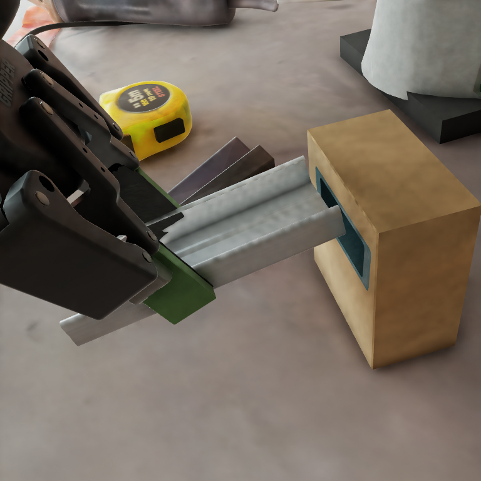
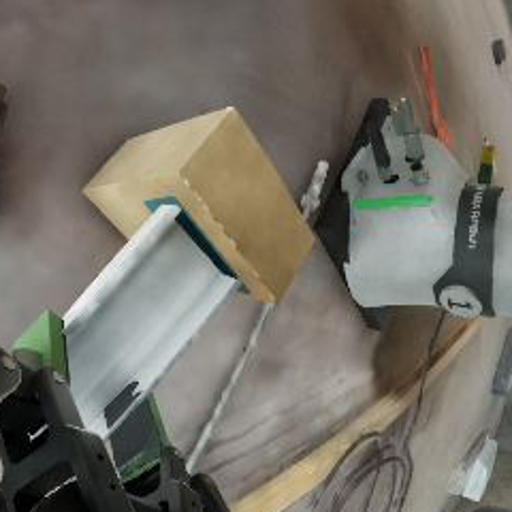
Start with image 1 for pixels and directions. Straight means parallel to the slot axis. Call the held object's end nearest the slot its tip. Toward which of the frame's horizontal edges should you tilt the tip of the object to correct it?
Toward the bottom edge
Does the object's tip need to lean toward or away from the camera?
It needs to lean away from the camera.
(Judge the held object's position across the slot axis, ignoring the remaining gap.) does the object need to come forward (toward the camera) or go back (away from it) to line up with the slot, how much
back, 2 mm
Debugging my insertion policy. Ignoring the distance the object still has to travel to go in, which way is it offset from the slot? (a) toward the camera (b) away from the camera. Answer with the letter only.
a
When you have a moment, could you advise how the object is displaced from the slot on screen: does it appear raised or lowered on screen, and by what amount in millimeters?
Raised, 16 mm
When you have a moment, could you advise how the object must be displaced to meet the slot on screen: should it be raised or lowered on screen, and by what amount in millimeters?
Lowered, 16 mm
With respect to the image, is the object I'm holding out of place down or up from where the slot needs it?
up
